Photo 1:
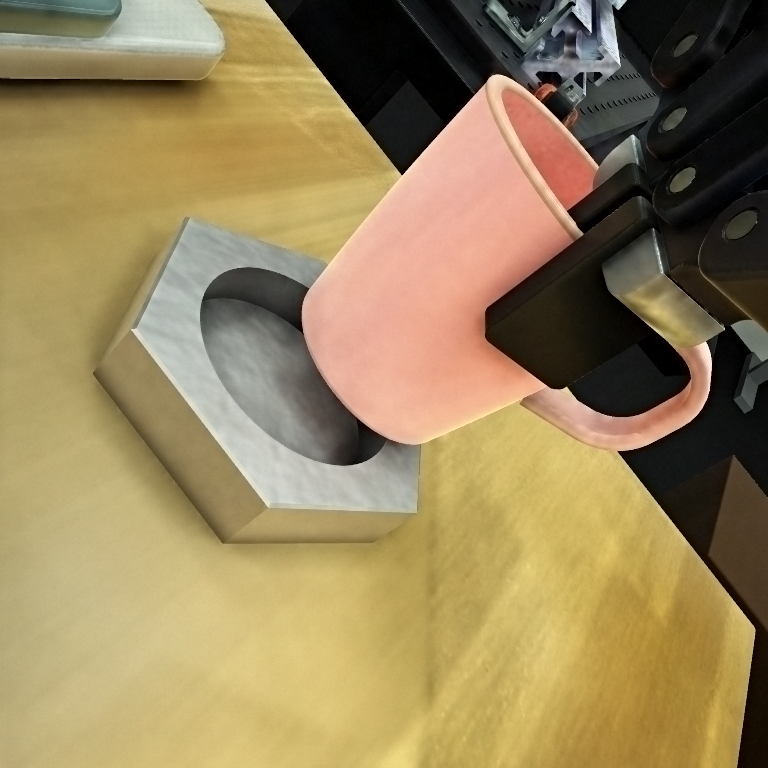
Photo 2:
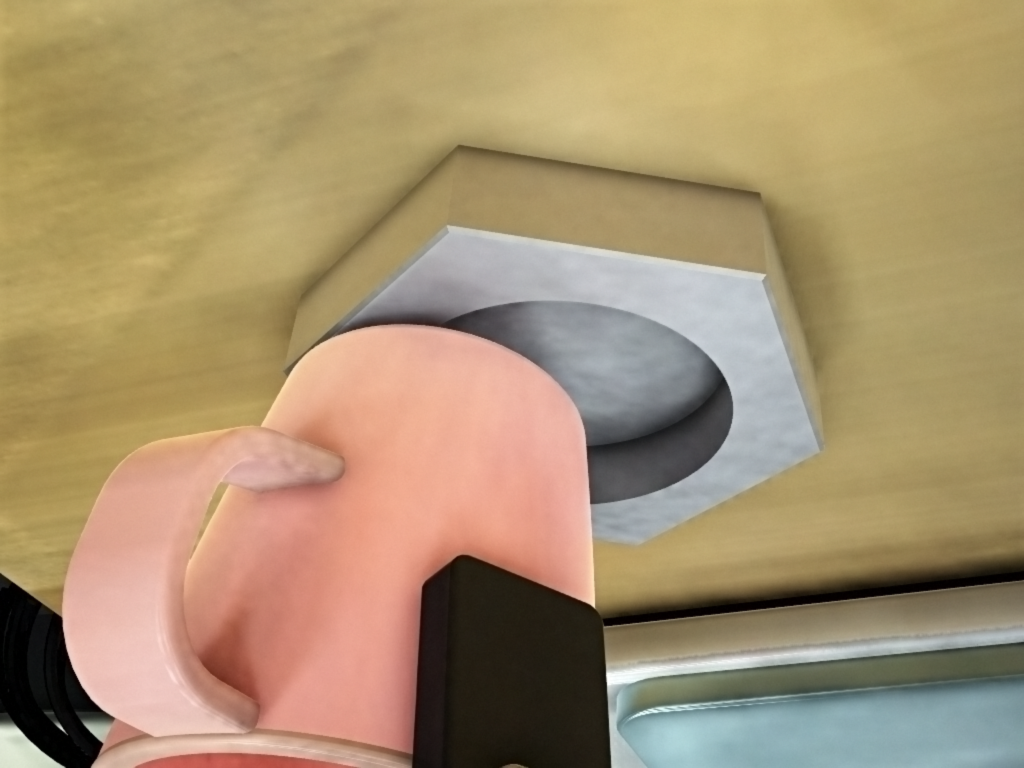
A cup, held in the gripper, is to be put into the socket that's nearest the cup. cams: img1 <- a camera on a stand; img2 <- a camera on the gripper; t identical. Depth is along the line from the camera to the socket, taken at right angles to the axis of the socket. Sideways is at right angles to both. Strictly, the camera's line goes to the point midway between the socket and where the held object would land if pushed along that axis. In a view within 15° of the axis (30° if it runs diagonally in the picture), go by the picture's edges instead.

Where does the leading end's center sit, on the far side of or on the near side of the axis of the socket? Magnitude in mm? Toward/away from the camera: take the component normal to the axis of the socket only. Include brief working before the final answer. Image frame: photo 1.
Photo 1: leading end at [370, 364], socket at [302, 362]
Photo 2: leading end at [436, 417], socket at [558, 414]
Let g be the gap along the axis, d the offset away from photo 1's camera, and s the offset downward in photo 1
s ≈ 11.2 mm
In photo 1 it looks 11.9 mm out along the axis: 0.82 g + 0.57 d - 0.02 s = 11.9
In photo 2 it looks -19.1 mm across the axis (right is positive): -0.88 d - 0.47 s = -19.1
Solving: g = 3.9 mm, d = 15.7 mm
=> far side, 15.7 mm
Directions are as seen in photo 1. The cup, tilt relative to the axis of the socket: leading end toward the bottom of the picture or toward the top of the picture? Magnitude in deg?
up, 2°
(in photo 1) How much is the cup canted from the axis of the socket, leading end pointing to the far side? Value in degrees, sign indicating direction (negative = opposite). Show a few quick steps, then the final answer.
Leading end at [370, 364]
50 mm back along its center line: [529, 241]
If it were straight, that would be at [520, 236]
The difference has a component of 4.2 px to the far side
At about 1.5 px/mm, that's 4.2 / 1.5 = 2.8 mm
Its tail end leans asin(2.8 / 50) = 3° that way, so its leading end points to the near side
=> -3
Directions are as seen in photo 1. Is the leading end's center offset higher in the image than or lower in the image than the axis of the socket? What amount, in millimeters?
lower, 11.2 mm
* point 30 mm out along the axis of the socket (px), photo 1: [387, 284]
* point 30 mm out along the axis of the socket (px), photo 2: [548, 581]
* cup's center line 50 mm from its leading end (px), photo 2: [369, 720]
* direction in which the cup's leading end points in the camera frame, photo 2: [0.14, -0.78, 0.61]
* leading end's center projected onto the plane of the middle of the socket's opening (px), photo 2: [439, 398]
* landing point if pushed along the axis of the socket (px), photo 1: [360, 372]
